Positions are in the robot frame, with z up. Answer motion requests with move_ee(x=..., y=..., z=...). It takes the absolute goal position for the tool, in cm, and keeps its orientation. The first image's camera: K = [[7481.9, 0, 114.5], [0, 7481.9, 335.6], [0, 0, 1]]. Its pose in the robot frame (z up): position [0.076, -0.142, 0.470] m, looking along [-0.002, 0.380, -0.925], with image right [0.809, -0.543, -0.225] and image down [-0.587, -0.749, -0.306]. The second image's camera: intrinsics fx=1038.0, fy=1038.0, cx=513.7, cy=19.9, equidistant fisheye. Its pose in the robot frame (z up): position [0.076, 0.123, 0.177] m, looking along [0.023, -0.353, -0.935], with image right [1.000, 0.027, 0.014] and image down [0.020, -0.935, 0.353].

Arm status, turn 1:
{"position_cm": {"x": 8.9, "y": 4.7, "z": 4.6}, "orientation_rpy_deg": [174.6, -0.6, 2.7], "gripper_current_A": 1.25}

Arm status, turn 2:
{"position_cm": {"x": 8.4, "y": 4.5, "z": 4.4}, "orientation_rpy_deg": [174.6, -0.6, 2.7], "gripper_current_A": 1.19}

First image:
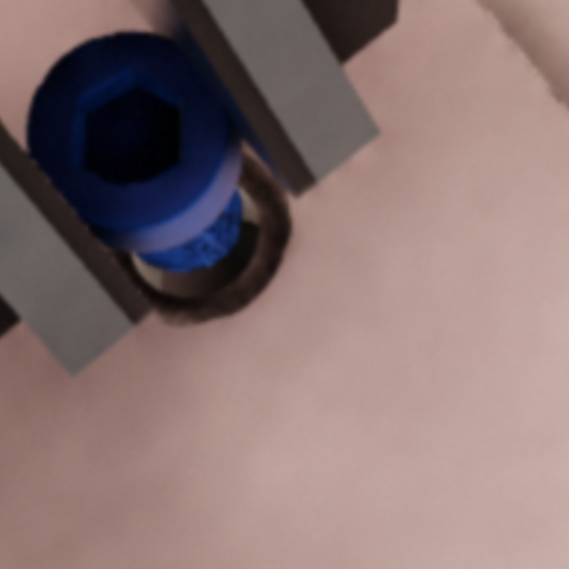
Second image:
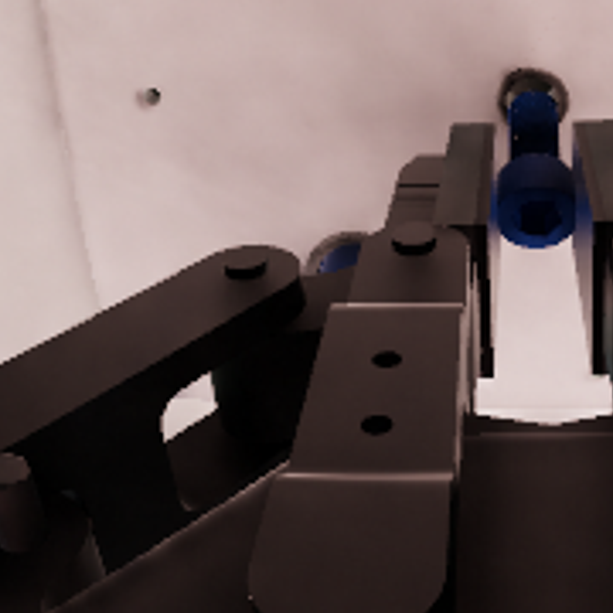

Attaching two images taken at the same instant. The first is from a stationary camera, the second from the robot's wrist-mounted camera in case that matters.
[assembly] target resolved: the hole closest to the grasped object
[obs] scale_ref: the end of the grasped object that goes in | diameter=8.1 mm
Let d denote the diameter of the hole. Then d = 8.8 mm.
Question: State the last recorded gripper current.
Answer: 1.19 A
